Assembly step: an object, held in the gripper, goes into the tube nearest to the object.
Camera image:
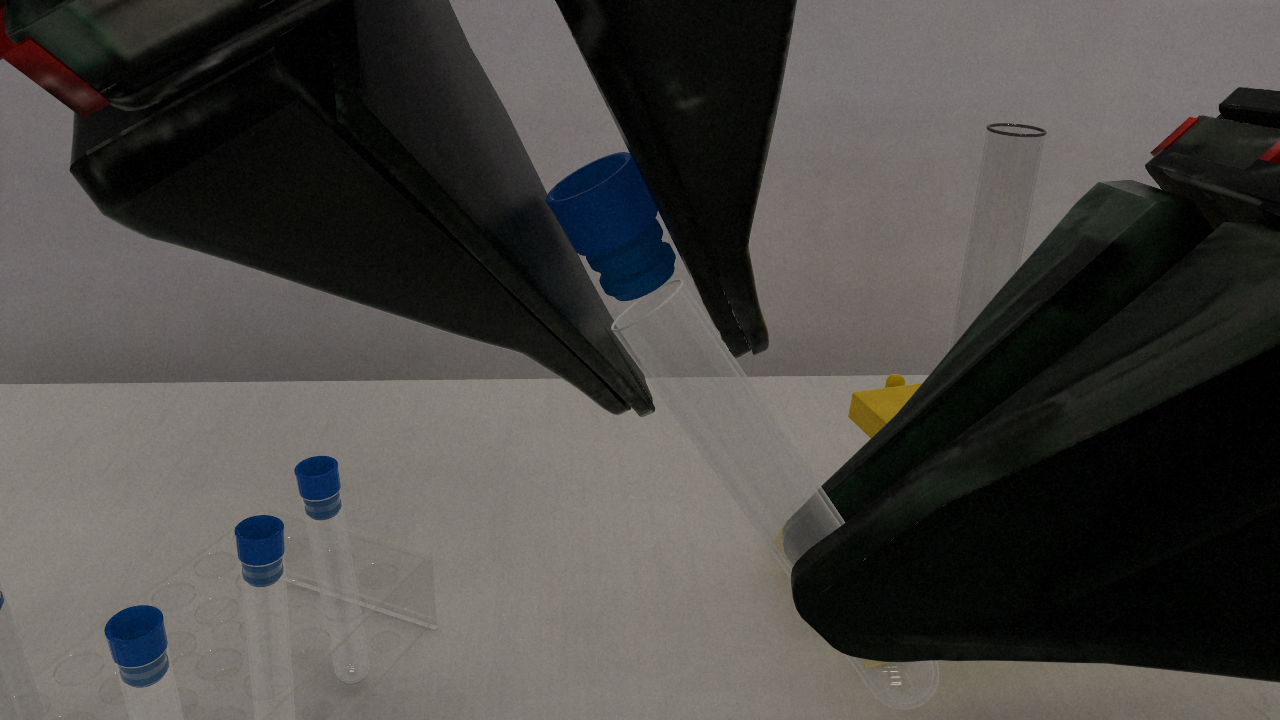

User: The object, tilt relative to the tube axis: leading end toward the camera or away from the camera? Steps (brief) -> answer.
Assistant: Leading end at (644, 281)
10 mm back along its center line: (611, 220)
If it were straight, that would be at (603, 222)
The difference has a component of 1.6 px toward the camera
At about 0.84 px/mm, that's 1.6 / 0.84 = 1.9 mm
Its tail end leans asin(1.9 / 10) = 11° that way, so its leading end points away from the camera
So: Away
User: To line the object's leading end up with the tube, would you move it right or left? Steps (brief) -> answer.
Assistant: Leading end at (644, 281), tube at (646, 304)
Gap along the axis ≈ 2.8 mm
Pushed straight in, it lands at (655, 298)
Its miss has a component of 11.2 px right
Scale that way ≈ 7.2 px/mm
Offset = 11.2 / 7.2 = 1.6 mm
So: Left
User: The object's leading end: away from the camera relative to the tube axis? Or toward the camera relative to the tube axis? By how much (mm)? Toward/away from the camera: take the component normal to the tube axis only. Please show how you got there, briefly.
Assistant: Leading end at (644, 281), tube at (646, 304)
Gap along the axis ≈ 2.8 mm
Pushed straight in, it lands at (655, 298)
Its miss has a component of 0.4 px toward the camera
Scale that way ≈ 1.44 px/mm
Offset = 0.4 / 1.44 = 0.3 mm
So: 0.3 mm toward
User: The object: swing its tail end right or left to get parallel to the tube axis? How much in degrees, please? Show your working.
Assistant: Leading end at (644, 281)
10 mm back along its center line: (611, 220)
If it were straight, that would be at (603, 222)
The difference has a component of 7.7 px right
At about 7.42 px/mm, that's 7.7 / 7.42 = 1.0 mm
Its tail end leans asin(1.0 / 10) = 6° that way, so its leading end points left
So: 6° left
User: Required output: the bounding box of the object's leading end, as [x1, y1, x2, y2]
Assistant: [609, 259, 680, 305]
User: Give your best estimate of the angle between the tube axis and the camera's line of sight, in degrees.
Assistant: 78
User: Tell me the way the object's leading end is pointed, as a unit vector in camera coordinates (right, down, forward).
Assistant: [0.44, 0.79, 0.42]
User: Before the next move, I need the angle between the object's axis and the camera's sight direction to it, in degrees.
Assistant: 69
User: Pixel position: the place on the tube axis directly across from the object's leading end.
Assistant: (635, 288)
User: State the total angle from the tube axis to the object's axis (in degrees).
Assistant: 12
